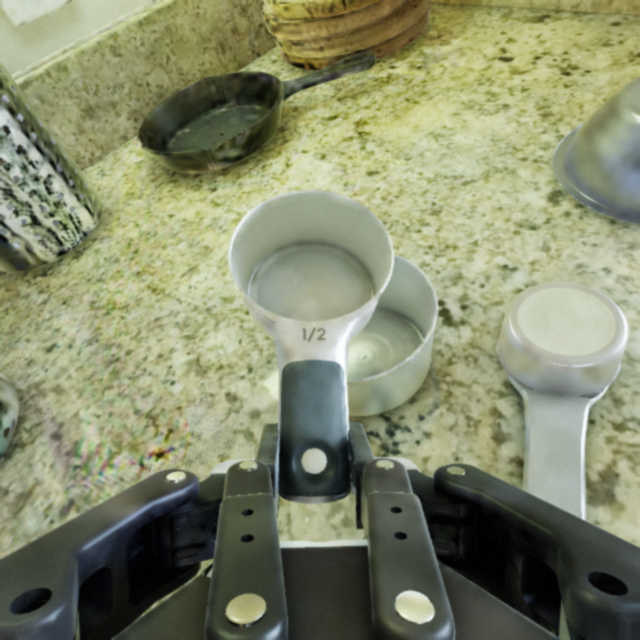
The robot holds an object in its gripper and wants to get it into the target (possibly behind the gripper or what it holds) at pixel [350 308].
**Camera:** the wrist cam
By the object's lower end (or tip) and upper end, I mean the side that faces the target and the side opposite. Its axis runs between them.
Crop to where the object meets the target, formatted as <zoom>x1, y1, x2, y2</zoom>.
<zoom>180, 160, 520, 500</zoom>
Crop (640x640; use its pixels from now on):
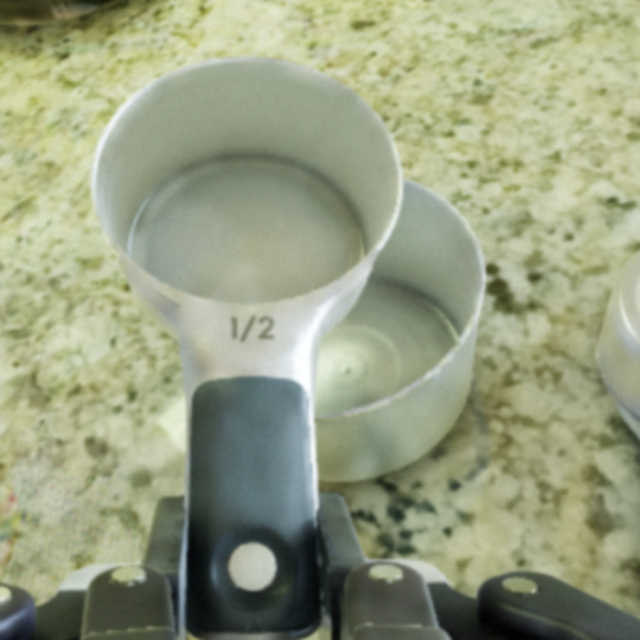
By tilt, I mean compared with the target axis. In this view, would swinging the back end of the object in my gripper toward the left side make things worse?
No
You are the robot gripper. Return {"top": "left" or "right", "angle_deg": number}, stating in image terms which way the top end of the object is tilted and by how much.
{"top": "right", "angle_deg": 11}
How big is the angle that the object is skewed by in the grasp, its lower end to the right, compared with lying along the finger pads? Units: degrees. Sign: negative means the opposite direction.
+1
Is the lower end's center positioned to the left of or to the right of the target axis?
Left
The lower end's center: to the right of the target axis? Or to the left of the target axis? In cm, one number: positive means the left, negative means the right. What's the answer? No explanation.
+1.64
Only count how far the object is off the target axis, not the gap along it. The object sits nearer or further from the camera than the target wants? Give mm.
Further, 8.3 mm.
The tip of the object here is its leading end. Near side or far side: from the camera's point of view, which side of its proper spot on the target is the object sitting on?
Far side
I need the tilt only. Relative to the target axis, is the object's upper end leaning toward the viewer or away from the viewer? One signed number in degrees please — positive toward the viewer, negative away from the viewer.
+13
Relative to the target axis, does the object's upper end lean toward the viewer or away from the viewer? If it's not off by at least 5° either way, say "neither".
Toward
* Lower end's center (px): (246, 249)
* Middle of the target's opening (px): (320, 280)
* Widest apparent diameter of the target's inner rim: 309 px
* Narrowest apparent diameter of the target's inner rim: 234 px
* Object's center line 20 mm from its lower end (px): (247, 207)
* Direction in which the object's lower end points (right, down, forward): [-0.02, 0.48, 0.88]
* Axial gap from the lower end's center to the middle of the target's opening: 1.19 cm
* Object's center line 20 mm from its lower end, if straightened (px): (227, 197)
